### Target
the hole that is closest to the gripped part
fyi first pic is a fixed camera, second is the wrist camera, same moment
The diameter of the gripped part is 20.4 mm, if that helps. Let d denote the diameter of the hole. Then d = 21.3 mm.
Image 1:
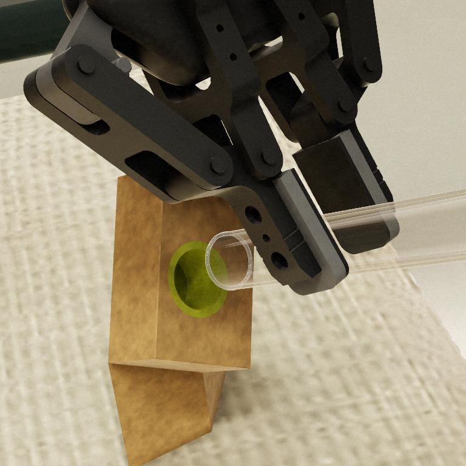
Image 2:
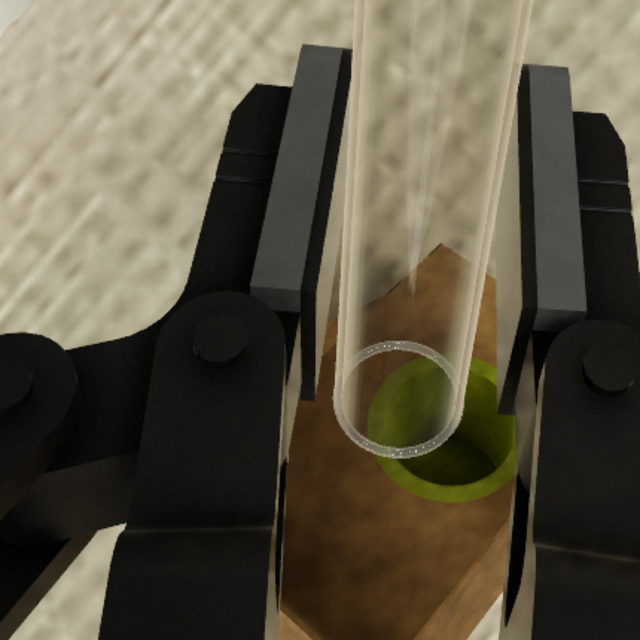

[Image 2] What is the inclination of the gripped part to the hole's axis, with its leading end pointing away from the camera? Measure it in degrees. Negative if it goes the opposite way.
-0.5

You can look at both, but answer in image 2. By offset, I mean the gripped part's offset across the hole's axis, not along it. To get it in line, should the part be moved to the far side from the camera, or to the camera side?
To the far side from the camera, 1.8 mm.

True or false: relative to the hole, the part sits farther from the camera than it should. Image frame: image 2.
False

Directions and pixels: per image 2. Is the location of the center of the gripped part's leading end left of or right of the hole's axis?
left

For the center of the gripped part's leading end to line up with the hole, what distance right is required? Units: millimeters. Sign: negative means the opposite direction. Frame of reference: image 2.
8.5

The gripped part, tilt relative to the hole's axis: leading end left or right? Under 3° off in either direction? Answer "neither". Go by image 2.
neither

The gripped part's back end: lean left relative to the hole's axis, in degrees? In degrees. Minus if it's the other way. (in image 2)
-1.1
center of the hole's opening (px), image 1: (198, 279)
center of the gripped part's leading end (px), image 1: (227, 261)
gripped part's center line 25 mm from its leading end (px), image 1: (274, 253)
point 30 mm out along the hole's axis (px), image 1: (254, 270)
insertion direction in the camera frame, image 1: [-0.63, 0.13, 0.77]
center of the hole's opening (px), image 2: (450, 423)
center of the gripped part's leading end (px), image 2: (398, 399)
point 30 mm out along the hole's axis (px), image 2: (465, 308)
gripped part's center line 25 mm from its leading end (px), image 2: (410, 297)
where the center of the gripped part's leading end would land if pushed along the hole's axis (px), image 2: (396, 428)
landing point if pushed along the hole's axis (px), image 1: (213, 263)

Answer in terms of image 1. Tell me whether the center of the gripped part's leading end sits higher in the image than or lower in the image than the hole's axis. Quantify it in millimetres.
4.5 mm higher

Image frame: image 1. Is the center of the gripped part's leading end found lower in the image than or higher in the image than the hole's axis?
higher
